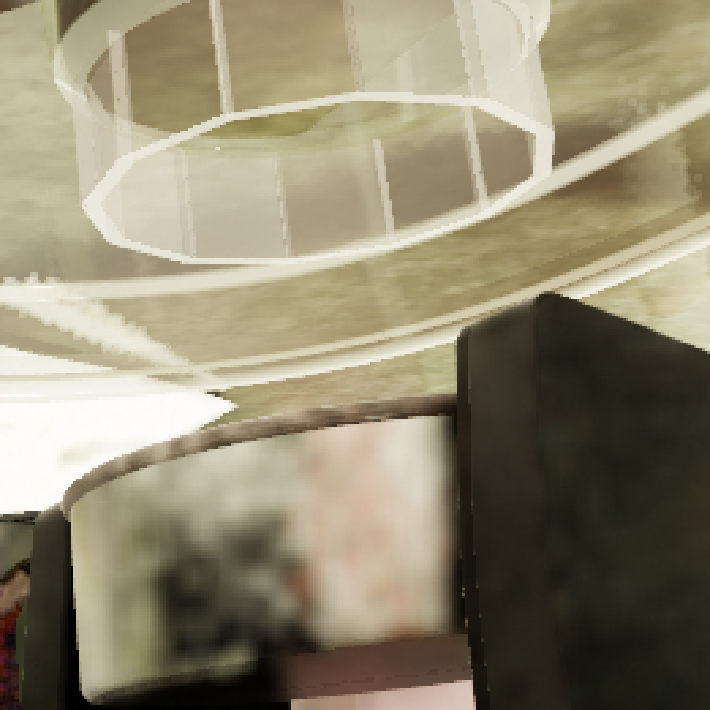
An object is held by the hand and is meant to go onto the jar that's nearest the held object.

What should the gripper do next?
Shift the object 2.1 mm away from the camera. Then slide it straight on.
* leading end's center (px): (367, 469)
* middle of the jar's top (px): (320, 190)
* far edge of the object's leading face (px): (374, 518)
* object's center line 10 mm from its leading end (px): (386, 610)
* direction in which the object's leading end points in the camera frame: [-0.10, -0.92, 0.38]
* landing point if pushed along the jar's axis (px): (326, 180)
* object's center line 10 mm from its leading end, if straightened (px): (387, 610)
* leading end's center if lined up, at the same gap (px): (361, 475)
